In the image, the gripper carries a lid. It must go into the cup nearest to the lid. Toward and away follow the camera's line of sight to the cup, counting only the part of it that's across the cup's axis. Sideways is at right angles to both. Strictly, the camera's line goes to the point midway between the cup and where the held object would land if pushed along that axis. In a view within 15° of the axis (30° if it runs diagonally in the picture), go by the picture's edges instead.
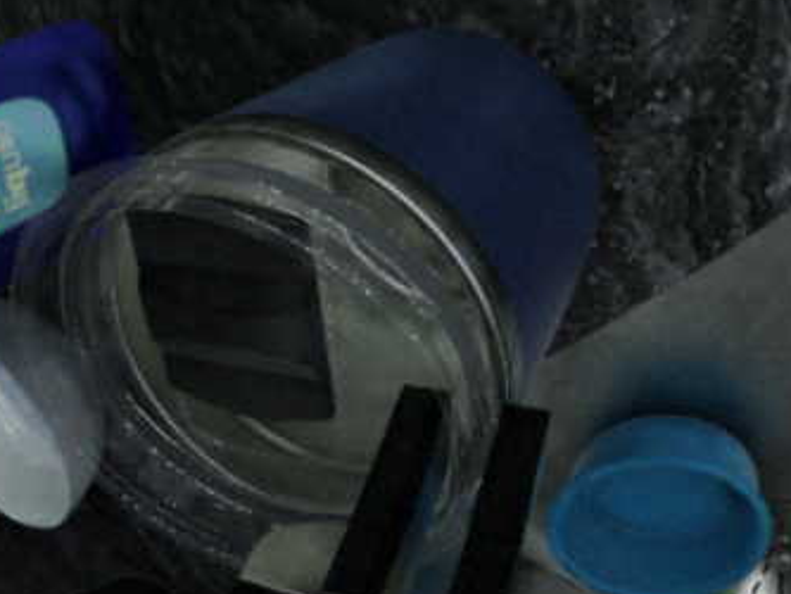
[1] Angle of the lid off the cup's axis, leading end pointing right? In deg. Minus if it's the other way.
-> -8.0
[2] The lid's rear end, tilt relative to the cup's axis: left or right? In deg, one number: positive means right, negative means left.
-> 8.0
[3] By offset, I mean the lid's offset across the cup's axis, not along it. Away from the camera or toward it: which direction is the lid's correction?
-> Away from the camera.
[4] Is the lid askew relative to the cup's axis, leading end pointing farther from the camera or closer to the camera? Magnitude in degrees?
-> Closer, 0.2 deg
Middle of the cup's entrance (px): (277, 353)
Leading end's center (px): (264, 356)
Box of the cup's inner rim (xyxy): [108, 143, 491, 519]
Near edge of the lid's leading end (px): (397, 225)
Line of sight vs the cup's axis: 46.0 deg
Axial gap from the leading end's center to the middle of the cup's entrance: 7 mm
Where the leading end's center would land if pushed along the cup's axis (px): (283, 338)
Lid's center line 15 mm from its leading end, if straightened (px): (216, 401)
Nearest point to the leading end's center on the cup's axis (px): (257, 371)
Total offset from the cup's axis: 4 mm
